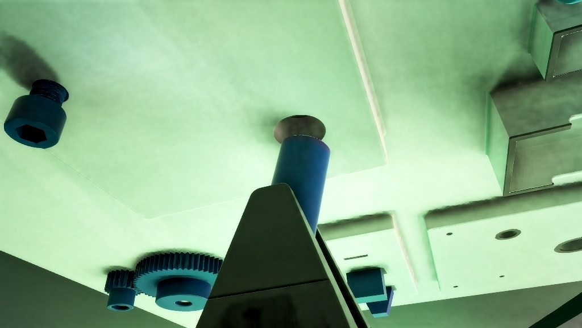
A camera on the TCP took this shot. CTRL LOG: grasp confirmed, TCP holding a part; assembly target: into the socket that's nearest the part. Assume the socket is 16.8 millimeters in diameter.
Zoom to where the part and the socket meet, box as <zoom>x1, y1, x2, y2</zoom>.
<zoom>250, 110, 370, 230</zoom>
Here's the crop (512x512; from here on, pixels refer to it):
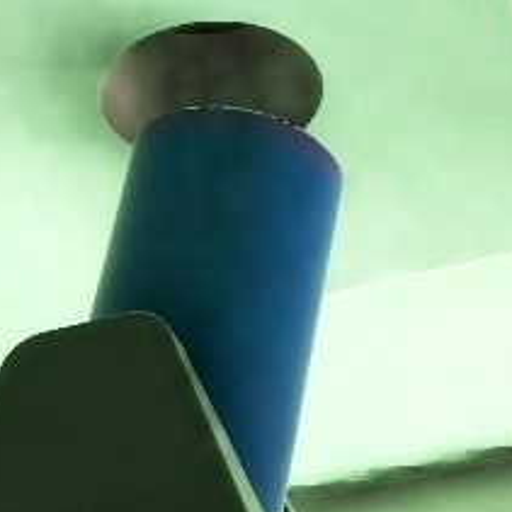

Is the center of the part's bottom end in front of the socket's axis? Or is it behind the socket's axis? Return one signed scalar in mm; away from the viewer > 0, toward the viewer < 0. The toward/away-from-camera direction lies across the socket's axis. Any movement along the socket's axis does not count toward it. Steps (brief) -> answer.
Leading end at (238, 164), socket at (211, 96)
Gap along the axis ≈ 5.2 mm
Pushed straight in, it lands at (234, 110)
Its miss has a component of 15.6 px away from the viewer
Scale that way ≈ 8.28 px/mm
Offset = 15.6 / 8.28 = 1.9 mm
So: 1.9

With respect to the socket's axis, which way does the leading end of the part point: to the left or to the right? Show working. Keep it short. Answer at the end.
Leading end at (238, 164)
10 mm back along its center line: (214, 279)
If it were straight, that would be at (246, 274)
The difference has a component of 32.8 px to the left
At about 13.86 px/mm, that's 32.8 / 13.86 = 2.4 mm
Its tail end leans asin(2.4 / 10) = 14° that way, so its leading end points to the right
So: right

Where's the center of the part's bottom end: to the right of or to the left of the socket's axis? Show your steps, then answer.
Leading end at (238, 164), socket at (211, 96)
Gap along the axis ≈ 5.2 mm
Pushed straight in, it lands at (234, 110)
Its miss has a component of 22.8 px to the right
Scale that way ≈ 13.08 px/mm
Offset = 22.8 / 13.08 = 1.7 mm
So: right

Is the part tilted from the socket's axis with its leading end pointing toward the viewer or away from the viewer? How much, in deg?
toward, 4 degrees

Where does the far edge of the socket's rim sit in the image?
(216, 164)

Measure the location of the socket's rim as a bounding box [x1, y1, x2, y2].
[101, 23, 321, 162]

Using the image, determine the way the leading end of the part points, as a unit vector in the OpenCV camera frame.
[0.20, -0.85, 0.49]

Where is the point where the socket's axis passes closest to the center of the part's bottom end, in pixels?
(214, 150)
